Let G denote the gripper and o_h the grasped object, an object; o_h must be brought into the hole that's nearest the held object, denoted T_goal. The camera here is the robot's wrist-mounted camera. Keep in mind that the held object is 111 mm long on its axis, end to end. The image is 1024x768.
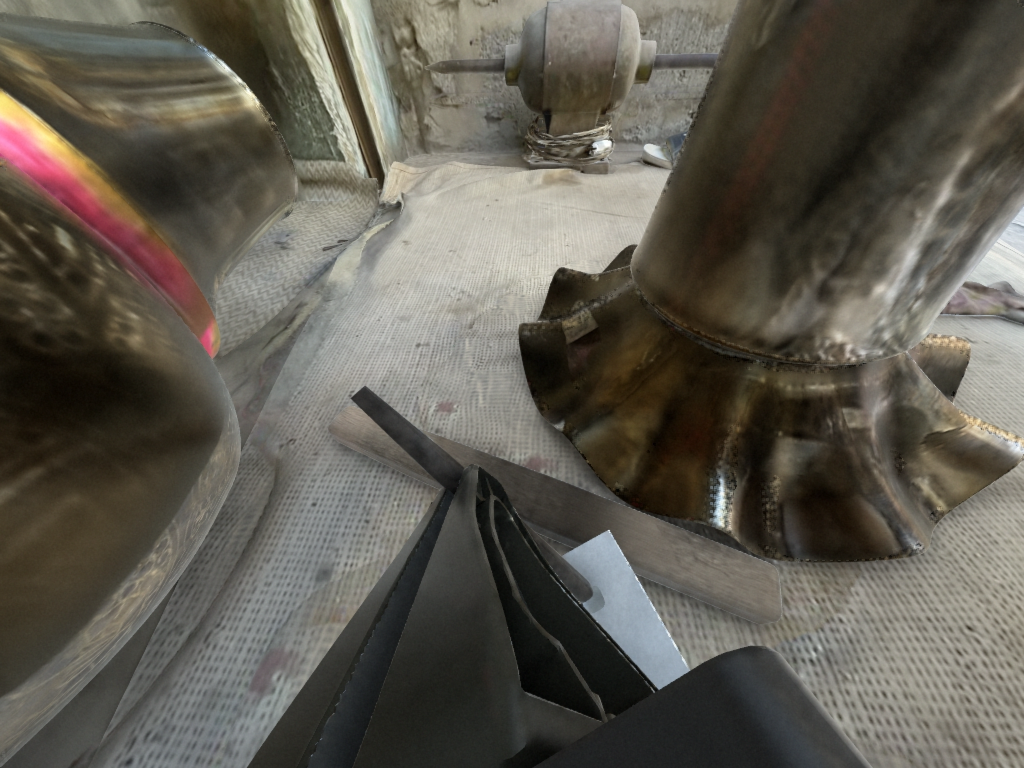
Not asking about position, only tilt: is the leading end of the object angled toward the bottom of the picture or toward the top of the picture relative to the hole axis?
down

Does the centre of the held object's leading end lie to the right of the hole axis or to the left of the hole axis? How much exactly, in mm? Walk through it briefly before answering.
Leading end at (585, 592), hole at (592, 599)
Gap along the axis ≈ 3.7 mm
Pushed straight in, it lands at (588, 596)
Its miss has a component of 3.3 px to the left
Scale that way ≈ 2.51 px/mm
Offset = 3.3 / 2.51 = 1.3 mm
Answer: left, 1.3 mm

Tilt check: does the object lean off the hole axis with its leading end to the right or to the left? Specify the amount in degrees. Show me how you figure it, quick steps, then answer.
Leading end at (585, 592)
50 mm back along its center line: (503, 520)
If it were straight, that would be at (532, 530)
The difference has a component of 31.7 px to the left
At about 2.94 px/mm, that's 31.7 / 2.94 = 10.8 mm
Its tail end leans asin(10.8 / 50) = 12° that way, so its leading end points to the right
Answer: right, 12°

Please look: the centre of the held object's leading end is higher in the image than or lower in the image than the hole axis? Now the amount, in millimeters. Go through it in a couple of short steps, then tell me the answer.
Leading end at (585, 592), hole at (592, 599)
Gap along the axis ≈ 3.7 mm
Pushed straight in, it lands at (588, 596)
Its miss has a component of 4.0 px toward the top of the picture
Scale that way ≈ 2.94 px/mm
Offset = 4.0 / 2.94 = 1.4 mm
Answer: higher, 1.4 mm

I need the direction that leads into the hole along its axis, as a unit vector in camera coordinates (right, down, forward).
[0.44, 0.72, 0.53]

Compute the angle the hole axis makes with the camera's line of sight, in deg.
24°

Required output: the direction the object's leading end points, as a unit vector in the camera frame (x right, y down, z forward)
[0.62, 0.70, 0.35]
